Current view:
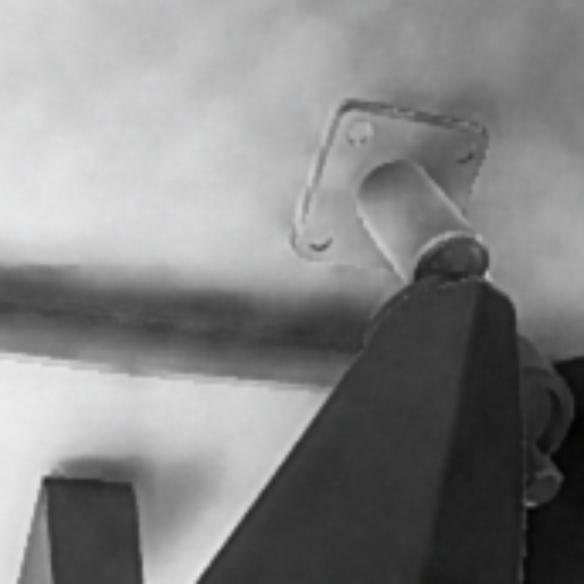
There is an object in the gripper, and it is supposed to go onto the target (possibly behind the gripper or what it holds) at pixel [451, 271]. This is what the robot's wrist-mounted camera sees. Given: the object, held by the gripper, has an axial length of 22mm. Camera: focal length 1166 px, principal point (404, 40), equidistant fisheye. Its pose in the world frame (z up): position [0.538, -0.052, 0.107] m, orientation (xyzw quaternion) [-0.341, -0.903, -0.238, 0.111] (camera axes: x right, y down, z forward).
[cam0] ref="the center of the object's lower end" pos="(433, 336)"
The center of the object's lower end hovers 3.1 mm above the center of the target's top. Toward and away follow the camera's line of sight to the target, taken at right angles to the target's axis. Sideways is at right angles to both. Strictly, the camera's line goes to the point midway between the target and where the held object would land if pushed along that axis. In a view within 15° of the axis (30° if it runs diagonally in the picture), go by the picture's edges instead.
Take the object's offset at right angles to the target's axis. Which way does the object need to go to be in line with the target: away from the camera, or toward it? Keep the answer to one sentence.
It needs to go toward the camera.
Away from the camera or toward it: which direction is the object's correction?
Toward the camera.
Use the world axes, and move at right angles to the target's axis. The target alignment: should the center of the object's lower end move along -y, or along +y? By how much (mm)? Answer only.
1.9 mm -y
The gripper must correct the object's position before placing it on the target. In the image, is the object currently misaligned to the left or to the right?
To the left
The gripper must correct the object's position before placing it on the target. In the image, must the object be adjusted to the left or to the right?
To the right
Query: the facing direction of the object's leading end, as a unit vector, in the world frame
[0.00, 0.00, -1.00]
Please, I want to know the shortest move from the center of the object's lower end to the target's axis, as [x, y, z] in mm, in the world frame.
[-5.1, -1.9, 0.0]
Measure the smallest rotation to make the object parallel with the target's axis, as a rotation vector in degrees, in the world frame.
[0, 0, 0]
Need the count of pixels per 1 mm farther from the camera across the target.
8.1
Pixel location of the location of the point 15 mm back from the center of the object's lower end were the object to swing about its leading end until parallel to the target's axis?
(503, 435)
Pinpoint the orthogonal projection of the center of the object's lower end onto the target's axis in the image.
(464, 289)
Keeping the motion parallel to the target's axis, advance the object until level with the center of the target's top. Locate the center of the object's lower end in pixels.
(421, 318)
